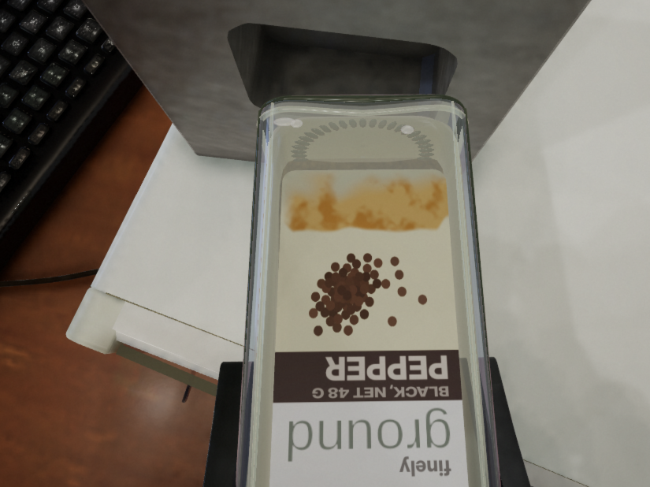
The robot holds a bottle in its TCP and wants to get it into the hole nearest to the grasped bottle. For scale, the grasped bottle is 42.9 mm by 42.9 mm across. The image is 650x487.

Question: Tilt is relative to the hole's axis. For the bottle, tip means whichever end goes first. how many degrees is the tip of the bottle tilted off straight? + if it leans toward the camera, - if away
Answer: -10°

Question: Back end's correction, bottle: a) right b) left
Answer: b

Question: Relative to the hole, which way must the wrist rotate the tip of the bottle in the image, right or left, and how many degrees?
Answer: Right, 6 degrees

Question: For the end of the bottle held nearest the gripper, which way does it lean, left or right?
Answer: right

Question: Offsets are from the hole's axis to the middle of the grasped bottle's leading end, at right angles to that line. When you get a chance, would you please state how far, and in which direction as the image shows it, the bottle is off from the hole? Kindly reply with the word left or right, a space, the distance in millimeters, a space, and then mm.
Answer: right 6.0 mm

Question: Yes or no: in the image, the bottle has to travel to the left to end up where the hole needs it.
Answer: Yes

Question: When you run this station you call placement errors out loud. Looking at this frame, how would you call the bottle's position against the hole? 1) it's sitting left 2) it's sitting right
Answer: 2

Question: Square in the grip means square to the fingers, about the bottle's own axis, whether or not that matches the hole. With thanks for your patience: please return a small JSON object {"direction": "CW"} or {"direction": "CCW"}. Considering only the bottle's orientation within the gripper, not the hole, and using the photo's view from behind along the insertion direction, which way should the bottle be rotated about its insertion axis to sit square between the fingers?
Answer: {"direction": "CW"}

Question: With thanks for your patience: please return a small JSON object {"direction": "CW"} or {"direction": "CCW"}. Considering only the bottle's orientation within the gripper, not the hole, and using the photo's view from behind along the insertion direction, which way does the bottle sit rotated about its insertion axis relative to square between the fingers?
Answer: {"direction": "CCW"}

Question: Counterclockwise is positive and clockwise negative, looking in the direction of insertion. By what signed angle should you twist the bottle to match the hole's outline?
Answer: -3°

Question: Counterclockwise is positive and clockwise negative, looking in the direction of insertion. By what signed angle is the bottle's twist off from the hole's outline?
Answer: +3°
